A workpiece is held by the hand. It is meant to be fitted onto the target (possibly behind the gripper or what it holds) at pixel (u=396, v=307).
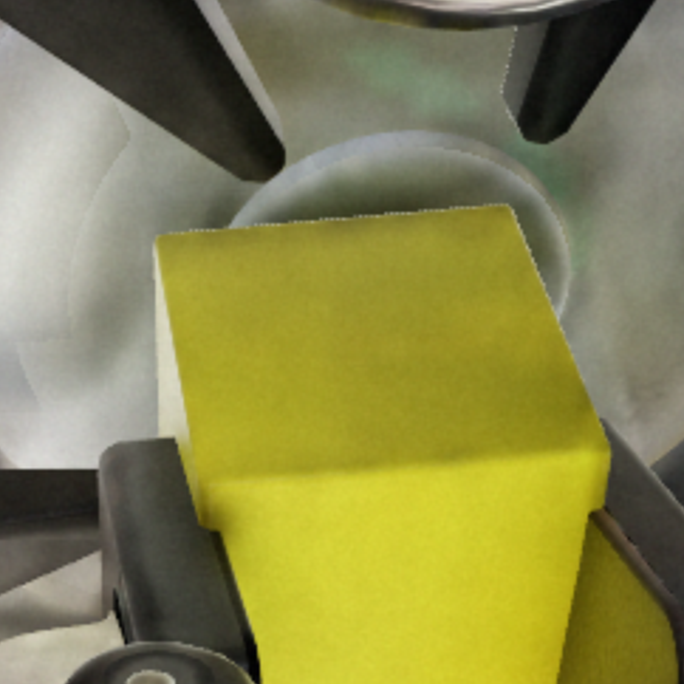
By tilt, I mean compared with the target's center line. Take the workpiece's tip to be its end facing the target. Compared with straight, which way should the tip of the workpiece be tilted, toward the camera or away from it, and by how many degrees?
Away from the camera, 2°
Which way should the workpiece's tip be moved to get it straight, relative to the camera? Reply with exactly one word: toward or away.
away
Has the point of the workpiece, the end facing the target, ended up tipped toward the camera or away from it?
Toward the camera
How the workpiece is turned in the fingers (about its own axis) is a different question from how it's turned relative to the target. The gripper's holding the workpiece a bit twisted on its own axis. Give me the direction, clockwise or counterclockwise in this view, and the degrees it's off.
Counterclockwise, 3°
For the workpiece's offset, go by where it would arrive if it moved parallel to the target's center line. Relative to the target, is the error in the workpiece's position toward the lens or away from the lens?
Away from the lens
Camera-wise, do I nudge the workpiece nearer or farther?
nearer
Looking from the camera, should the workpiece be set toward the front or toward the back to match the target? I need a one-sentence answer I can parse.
It should be set toward the front.
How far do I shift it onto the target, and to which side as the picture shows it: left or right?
6.6 mm to the right
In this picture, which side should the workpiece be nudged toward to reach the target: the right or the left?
It should be nudged toward the right.
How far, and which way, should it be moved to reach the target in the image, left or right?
6.6 mm right
